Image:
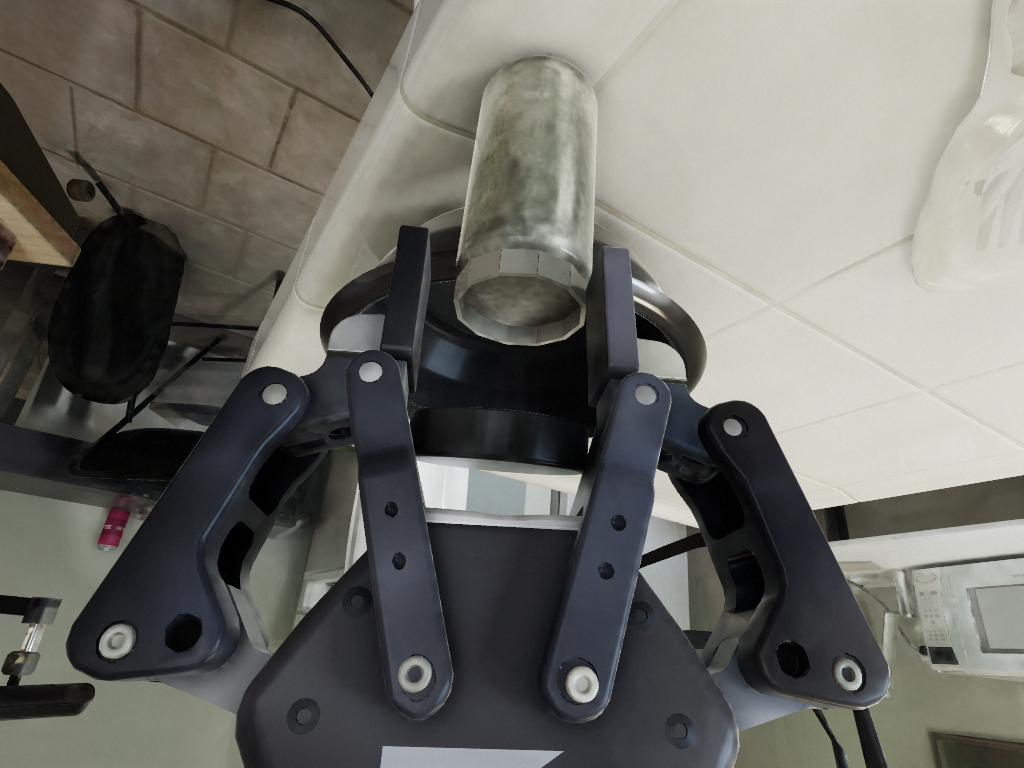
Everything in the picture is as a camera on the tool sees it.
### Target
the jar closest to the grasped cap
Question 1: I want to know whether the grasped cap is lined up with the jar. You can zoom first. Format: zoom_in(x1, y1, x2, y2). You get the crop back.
zoom_in(360, 200, 680, 520)
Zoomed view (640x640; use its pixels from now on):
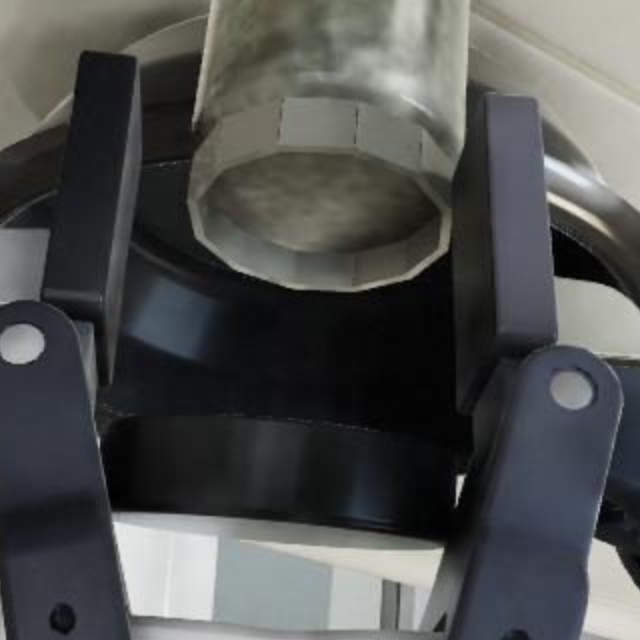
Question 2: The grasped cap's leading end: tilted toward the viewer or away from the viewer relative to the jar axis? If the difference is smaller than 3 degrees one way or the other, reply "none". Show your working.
If it were straight, the grasped cap would be seen about 68° from end-on
It's seen about 82° from end-on
Its back end leans 82 - 68 = 14° away from the viewer, so its leading end points toward the viewer
Final answer: toward
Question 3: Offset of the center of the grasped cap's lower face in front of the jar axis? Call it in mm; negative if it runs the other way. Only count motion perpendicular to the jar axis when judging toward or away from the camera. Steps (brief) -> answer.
Leading end at (280, 445), jar at (319, 225)
Gap along the axis ≈ 37.0 mm
Pushed straight on, it lands at (304, 199)
Its miss has a component of 24.2 px toward the viewer
Scale that way ≈ 3.9 px/mm
Offset = 24.2 / 3.9 = 6.2 mm
Final answer: +6.2
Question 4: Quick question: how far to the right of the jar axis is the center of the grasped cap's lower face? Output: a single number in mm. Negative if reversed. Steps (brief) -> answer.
Leading end at (280, 445), jar at (319, 225)
Gap along the axis ≈ 37.0 mm
Pushed straight on, it lands at (304, 199)
Its miss has a component of 17.6 px to the left
Scale that way ≈ 7.03 px/mm
Offset = 17.6 / 7.03 = 2.5 mm
Final answer: -2.5
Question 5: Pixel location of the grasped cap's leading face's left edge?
(103, 429)
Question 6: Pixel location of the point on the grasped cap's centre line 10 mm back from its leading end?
(273, 524)
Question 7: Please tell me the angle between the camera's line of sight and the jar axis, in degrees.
57
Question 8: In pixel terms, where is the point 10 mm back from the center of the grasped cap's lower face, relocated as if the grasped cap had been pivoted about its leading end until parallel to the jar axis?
(273, 521)
